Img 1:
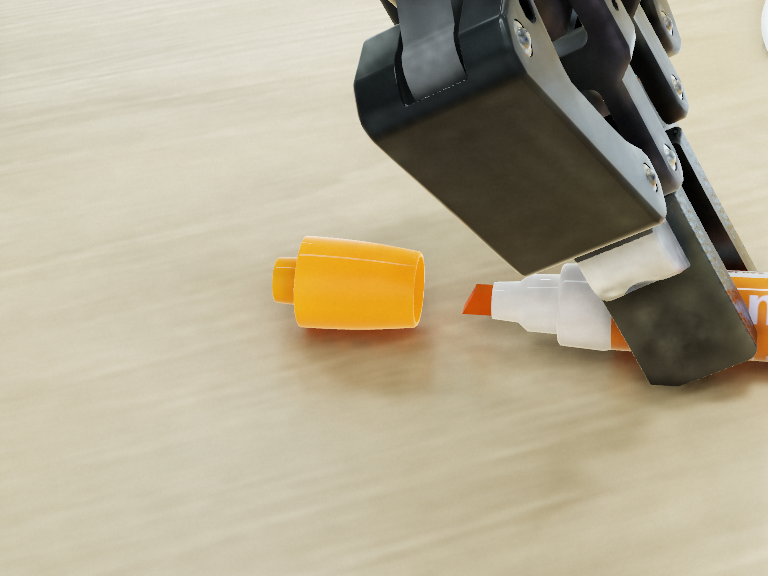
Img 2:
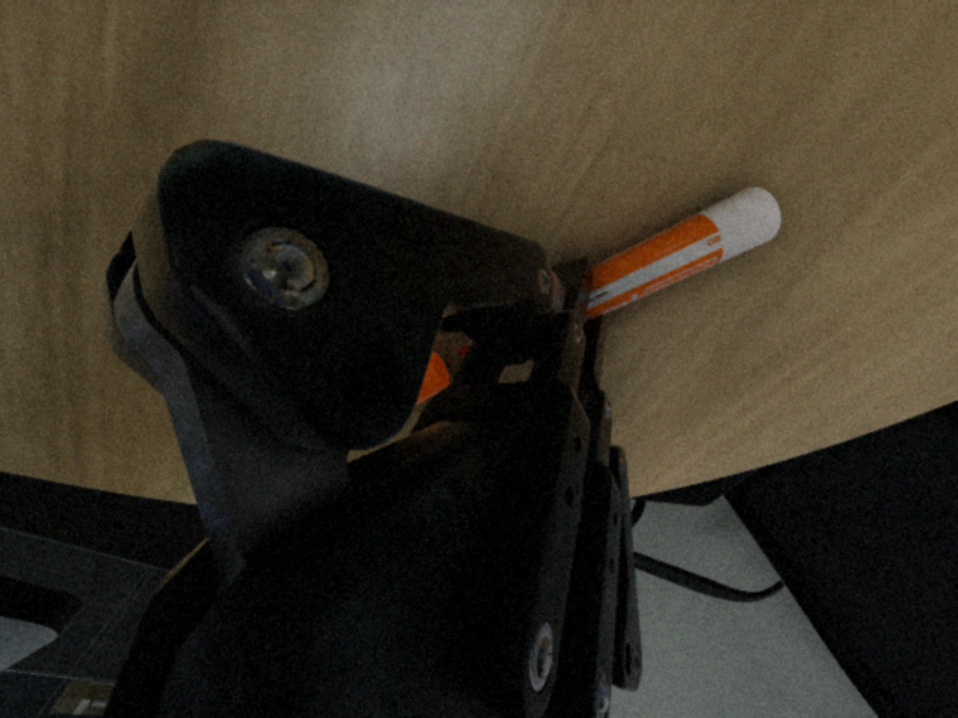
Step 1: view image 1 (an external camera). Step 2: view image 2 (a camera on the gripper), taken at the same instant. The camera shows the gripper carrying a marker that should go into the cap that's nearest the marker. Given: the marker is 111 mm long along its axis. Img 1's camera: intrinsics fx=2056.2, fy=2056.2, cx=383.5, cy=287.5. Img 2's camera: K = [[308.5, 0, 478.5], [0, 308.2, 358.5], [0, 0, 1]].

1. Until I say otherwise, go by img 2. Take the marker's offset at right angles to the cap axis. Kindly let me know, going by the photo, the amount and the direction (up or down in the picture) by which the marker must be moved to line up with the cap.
Down, 1.6 mm

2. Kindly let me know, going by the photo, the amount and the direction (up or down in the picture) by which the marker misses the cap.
Up, 1.6 mm

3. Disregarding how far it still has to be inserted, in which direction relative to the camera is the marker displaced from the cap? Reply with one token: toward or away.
away
